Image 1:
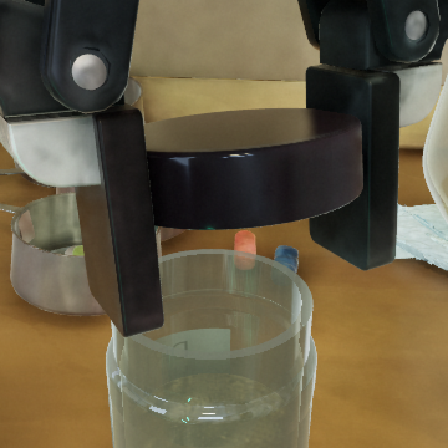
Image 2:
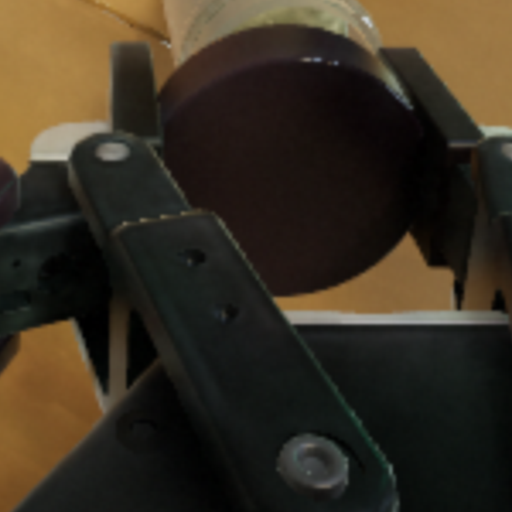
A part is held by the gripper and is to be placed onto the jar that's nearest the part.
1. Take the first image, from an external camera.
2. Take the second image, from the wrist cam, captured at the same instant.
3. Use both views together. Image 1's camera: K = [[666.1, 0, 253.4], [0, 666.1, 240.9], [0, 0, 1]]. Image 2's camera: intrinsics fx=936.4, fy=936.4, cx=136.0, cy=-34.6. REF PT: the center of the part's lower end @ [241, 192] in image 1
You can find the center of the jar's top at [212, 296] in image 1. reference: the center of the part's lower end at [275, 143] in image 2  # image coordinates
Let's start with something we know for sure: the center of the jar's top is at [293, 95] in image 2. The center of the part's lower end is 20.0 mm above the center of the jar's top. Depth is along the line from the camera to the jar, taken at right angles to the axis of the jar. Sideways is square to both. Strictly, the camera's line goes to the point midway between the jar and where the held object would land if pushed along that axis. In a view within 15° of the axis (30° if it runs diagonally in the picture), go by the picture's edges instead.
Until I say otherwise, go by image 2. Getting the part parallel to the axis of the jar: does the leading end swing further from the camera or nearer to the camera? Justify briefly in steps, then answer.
Leading end at [275, 143]
10 mm back along its center line: [286, 178]
If it were straight, that would be at [286, 167]
The difference has a component of 10.3 px further from the camera
At about 6.01 px/mm, that's 10.3 / 6.01 = 1.7 mm
Its tail end leans asin(1.7 / 10) = 10° that way, so its leading end points nearer to the camera
Answer: further

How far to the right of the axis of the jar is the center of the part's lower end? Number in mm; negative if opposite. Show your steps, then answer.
Leading end at [275, 143], jar at [293, 95]
Gap along the axis ≈ 20.0 mm
Pushed straight on, it lands at [258, 102]
Its miss has a component of 34.4 px to the left
Scale that way ≈ 5.37 px/mm
Offset = 34.4 / 5.37 = 6.4 mm
Answer: -6.4
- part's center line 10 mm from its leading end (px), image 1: [236, 138]
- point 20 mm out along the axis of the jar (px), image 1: [212, 201]
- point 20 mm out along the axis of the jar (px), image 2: [315, 135]
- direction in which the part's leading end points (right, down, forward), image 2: [-0.03, -0.37, 0.93]
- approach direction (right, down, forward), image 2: [-0.02, -0.19, 0.98]
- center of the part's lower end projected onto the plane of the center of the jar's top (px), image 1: [239, 285]
